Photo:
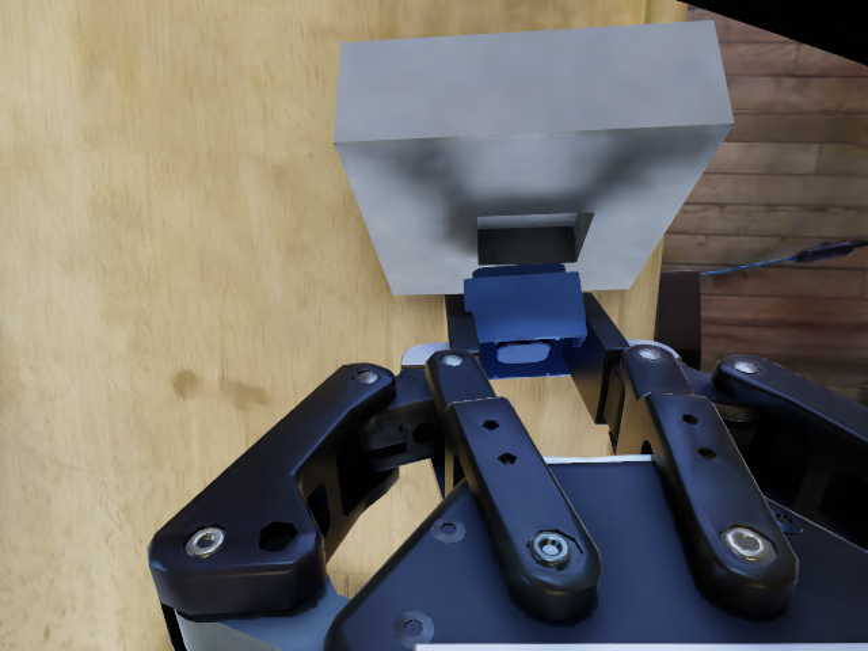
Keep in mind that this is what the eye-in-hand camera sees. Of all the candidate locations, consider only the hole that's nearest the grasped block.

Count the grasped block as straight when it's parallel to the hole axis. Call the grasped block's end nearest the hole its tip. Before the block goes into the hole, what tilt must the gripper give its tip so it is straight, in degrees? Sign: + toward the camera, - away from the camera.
+5.6°
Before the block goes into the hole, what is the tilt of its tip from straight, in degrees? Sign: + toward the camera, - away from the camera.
-5.6°
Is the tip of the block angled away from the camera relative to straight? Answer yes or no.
yes
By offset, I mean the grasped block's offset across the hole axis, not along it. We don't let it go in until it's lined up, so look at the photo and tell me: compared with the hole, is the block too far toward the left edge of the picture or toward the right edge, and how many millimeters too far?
Toward the left edge, 5.0 mm
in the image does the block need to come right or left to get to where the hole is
right
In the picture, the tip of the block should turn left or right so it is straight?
right
